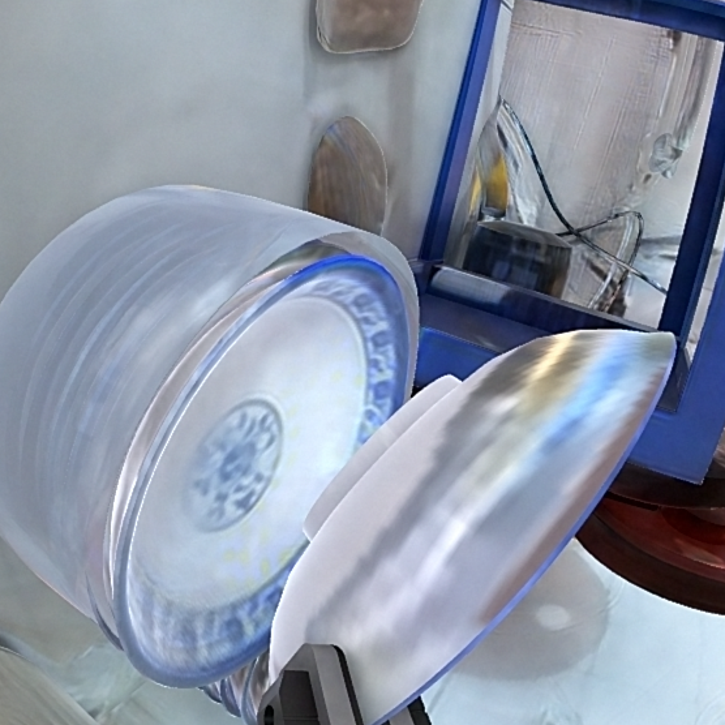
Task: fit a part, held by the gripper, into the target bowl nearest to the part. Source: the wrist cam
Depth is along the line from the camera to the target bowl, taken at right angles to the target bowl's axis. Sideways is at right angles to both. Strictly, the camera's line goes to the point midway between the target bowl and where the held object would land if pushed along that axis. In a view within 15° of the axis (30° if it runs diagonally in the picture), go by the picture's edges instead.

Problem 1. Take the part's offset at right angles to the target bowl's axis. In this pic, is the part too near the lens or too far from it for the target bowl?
Too near
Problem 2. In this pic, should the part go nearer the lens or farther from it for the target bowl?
Farther
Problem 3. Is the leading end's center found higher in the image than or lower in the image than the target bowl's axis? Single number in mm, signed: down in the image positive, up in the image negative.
-23
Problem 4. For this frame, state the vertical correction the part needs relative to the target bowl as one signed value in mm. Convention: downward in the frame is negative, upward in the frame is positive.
-23 mm
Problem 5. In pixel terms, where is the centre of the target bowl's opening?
(300, 490)
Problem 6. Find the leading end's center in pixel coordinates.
(381, 456)
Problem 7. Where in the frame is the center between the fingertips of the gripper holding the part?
(334, 689)
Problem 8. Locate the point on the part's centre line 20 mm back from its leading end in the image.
(426, 497)
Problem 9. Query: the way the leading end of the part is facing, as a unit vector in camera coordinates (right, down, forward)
[-0.73, -0.58, 0.36]
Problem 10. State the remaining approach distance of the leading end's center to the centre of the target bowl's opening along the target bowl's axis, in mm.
29 mm
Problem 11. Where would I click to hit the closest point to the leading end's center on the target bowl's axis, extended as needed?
(367, 523)
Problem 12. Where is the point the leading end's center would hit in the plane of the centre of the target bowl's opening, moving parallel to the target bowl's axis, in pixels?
(307, 423)
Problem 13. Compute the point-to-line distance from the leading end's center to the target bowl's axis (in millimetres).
31
